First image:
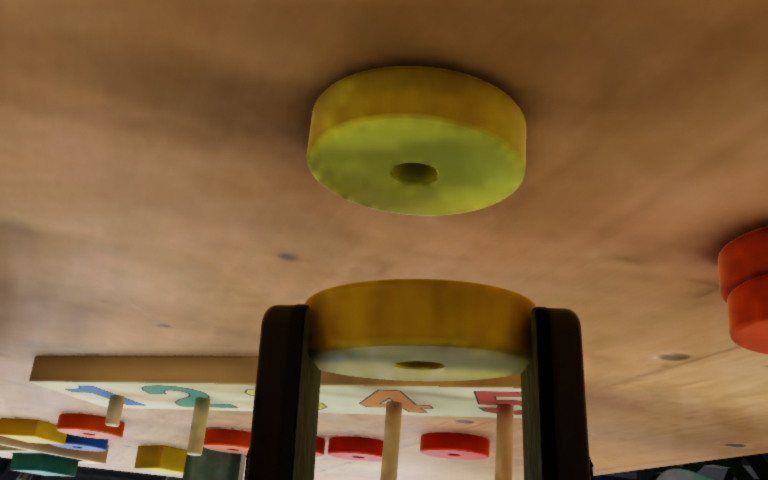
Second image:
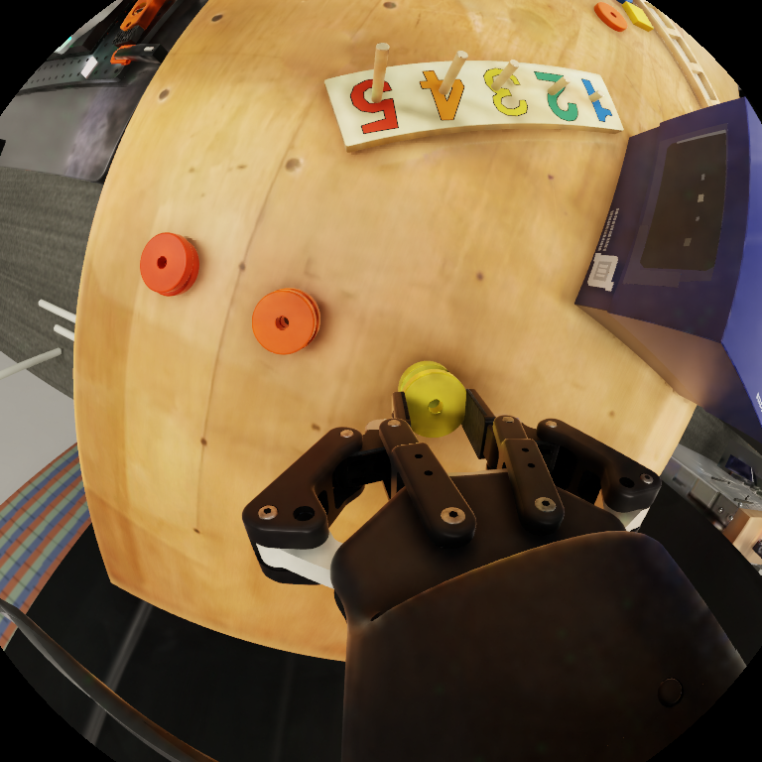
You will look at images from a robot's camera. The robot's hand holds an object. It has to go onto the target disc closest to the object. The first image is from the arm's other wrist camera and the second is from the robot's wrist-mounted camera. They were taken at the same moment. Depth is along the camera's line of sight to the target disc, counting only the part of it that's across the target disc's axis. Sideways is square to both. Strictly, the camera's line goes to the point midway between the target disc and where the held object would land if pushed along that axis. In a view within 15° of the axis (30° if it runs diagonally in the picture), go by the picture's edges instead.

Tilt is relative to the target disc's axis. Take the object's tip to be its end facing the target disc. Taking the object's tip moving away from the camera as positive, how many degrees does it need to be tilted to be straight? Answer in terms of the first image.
4°

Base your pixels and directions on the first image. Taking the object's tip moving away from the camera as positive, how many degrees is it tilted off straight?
-4°

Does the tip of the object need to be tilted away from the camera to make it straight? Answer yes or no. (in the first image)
yes

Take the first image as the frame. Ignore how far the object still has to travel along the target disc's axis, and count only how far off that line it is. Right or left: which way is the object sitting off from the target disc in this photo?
right

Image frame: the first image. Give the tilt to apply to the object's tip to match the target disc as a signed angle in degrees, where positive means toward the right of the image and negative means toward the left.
+3°

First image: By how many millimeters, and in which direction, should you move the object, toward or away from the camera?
3 mm toward the camera

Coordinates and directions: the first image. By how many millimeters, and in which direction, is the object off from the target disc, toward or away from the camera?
3 mm away from the camera
